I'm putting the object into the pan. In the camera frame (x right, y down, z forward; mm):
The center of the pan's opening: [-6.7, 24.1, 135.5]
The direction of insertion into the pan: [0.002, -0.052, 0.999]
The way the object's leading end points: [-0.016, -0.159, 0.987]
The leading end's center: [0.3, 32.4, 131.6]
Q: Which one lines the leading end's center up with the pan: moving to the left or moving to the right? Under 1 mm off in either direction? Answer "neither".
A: Left

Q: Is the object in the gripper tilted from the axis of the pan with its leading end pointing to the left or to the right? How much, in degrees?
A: 1.0° left

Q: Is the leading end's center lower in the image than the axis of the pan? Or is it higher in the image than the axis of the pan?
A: Lower

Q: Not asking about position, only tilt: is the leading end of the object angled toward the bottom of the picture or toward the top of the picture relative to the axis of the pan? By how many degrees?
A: 6.1° up
